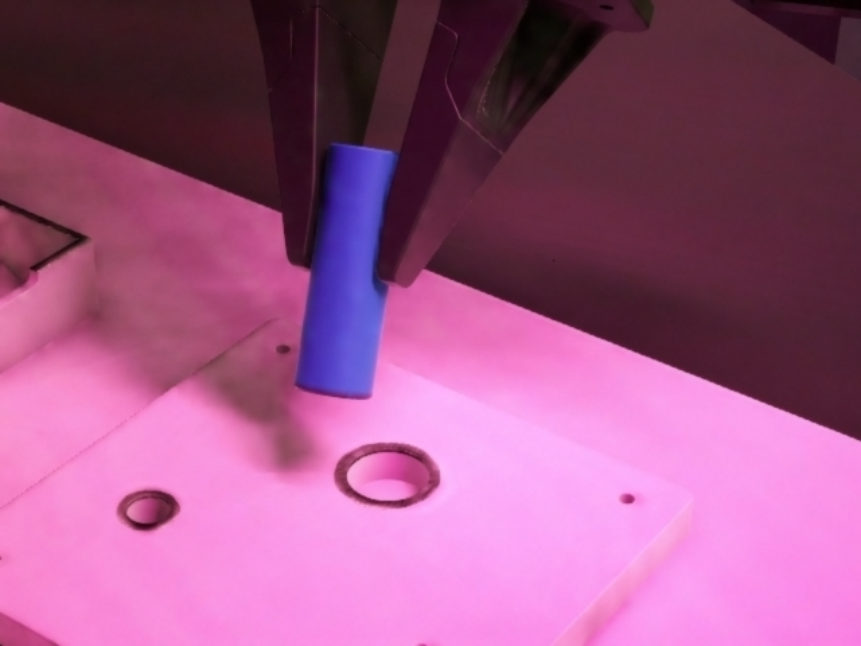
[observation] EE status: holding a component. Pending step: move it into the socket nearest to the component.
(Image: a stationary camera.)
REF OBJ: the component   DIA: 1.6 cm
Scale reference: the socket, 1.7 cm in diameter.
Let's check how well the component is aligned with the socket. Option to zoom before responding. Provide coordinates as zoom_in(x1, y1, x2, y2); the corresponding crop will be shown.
zoom_in(100, 80, 570, 550)
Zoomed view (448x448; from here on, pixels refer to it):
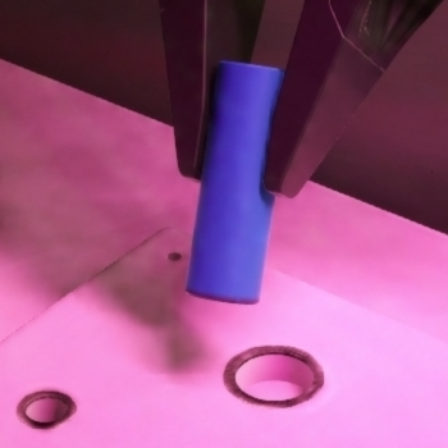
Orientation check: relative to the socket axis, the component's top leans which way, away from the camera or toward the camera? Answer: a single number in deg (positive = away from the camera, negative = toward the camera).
30
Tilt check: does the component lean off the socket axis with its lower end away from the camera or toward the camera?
toward
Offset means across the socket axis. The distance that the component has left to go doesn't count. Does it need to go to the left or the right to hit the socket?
right
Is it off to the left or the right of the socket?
left
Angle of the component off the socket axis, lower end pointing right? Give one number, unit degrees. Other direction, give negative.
-9
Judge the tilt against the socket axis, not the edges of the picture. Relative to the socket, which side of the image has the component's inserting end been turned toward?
Left
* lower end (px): (221, 298)
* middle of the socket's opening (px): (274, 376)
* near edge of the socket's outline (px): (275, 400)
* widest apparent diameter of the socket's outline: 79 px
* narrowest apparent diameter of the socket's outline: 49 px
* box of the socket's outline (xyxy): [235, 352, 313, 400]
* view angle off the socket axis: 52 degrees
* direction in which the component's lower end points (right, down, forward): [-0.15, 0.99, 0.06]
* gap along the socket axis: 20.8 mm
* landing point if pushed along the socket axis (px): (222, 376)
